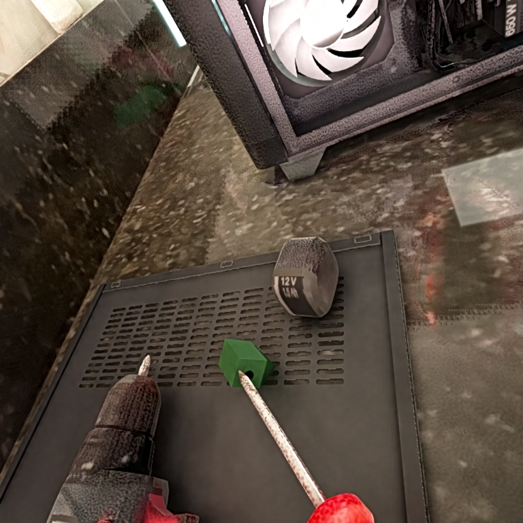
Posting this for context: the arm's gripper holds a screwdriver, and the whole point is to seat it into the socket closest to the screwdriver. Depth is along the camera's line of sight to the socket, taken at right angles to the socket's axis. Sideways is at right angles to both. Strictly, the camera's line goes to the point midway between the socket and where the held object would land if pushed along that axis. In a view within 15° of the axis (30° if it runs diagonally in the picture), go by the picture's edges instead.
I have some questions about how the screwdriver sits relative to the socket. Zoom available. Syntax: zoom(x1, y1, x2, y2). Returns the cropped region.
zoom(170, 340, 270, 440)
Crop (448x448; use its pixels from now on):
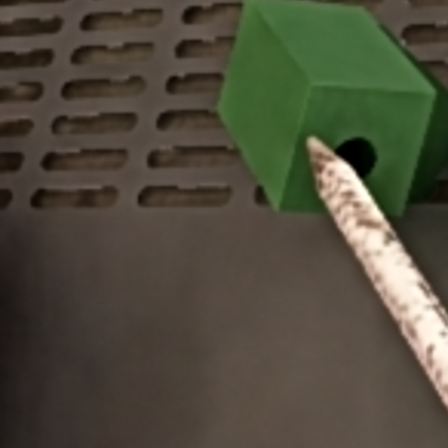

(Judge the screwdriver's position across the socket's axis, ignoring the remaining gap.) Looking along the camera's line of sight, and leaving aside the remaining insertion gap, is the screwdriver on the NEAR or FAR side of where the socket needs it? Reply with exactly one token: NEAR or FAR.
NEAR

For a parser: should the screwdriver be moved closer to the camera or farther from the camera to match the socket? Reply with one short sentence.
It should be moved farther from the camera.

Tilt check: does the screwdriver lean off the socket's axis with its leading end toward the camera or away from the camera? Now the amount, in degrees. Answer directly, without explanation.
Toward, 4°

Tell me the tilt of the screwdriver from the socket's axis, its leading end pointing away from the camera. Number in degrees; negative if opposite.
-4

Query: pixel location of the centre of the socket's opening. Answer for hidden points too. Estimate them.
[353, 160]

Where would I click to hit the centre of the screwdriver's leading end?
[311, 141]

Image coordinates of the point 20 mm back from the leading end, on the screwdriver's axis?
[369, 236]

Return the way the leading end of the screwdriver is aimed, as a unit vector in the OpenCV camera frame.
[-0.39, -0.27, 0.88]

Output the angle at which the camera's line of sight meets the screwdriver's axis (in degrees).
39°

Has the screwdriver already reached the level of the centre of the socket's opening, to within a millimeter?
No

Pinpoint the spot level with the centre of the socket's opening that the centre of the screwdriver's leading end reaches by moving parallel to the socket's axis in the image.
[300, 125]

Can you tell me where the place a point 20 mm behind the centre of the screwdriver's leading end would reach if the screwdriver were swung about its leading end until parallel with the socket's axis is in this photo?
[369, 226]
